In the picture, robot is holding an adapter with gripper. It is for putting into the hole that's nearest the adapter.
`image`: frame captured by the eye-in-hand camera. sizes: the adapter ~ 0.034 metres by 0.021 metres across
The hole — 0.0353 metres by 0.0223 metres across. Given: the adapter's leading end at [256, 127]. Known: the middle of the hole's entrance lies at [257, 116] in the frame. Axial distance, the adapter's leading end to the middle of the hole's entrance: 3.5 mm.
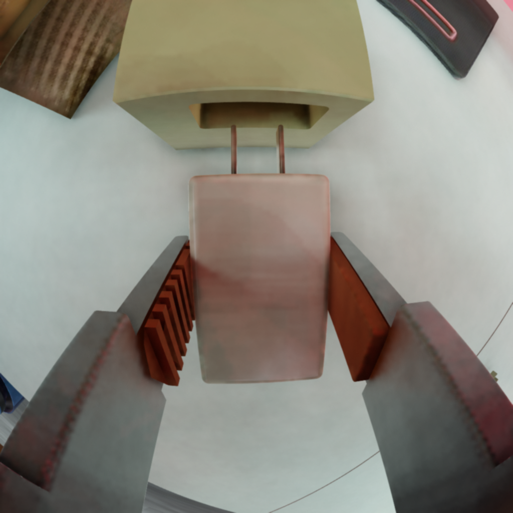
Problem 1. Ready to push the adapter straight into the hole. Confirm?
Not yet. Swing the adapter's back end 4.3° farther from the camera, pivoting on its leading end. Then guide it straight in.
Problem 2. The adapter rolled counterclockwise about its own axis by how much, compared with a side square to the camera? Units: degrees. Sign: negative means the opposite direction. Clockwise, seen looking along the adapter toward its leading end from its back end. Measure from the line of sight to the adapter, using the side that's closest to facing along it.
-2.8
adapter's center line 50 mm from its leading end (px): [260, 306]
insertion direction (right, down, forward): [-0.01, -0.98, -0.21]
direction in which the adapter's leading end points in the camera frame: [-0.02, -0.99, -0.13]
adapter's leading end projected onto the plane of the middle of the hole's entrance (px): [256, 116]
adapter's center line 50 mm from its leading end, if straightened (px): [258, 301]
